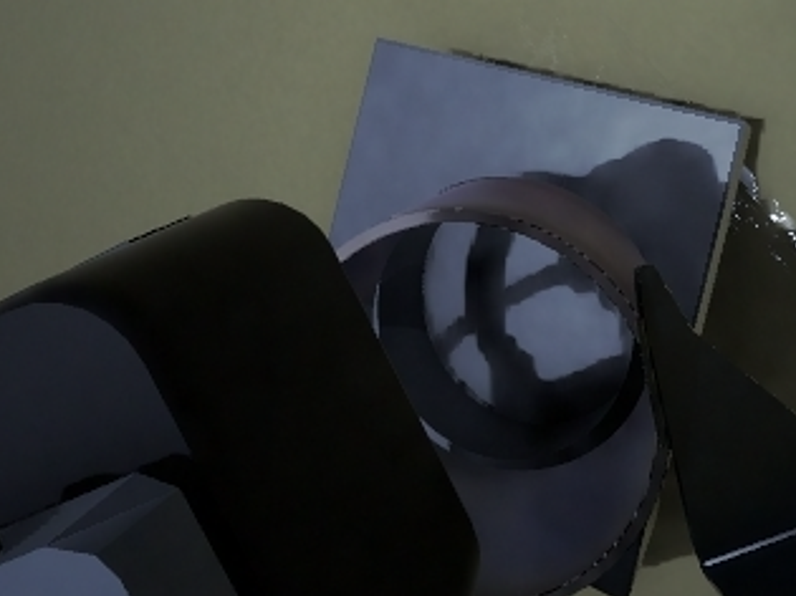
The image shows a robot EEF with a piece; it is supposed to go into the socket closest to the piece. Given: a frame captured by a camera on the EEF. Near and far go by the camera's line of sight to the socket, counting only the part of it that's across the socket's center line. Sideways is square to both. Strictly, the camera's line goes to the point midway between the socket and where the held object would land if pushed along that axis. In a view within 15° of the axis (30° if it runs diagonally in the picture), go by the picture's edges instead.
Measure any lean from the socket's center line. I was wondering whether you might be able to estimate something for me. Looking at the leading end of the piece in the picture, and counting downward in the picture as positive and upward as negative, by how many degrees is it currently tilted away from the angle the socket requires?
-10°
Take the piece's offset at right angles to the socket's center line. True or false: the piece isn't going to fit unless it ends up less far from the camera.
False
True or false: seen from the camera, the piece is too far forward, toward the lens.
True
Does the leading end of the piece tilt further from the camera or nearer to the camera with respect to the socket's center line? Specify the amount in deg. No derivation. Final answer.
further, 5 deg
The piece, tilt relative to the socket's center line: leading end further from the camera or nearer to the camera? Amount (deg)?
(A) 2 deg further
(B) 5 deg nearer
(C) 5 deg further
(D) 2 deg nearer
C
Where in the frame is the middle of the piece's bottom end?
x=509, y=329
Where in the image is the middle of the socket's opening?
x=497, y=315
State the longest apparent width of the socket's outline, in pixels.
286 px
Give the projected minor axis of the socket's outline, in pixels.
253 px
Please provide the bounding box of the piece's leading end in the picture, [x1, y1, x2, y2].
[365, 177, 664, 479]
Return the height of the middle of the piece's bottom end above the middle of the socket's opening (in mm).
18.2 mm
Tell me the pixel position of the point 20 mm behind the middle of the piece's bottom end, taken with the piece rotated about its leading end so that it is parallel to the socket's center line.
x=478, y=348
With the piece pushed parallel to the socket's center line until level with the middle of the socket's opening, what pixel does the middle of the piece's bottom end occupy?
x=532, y=314
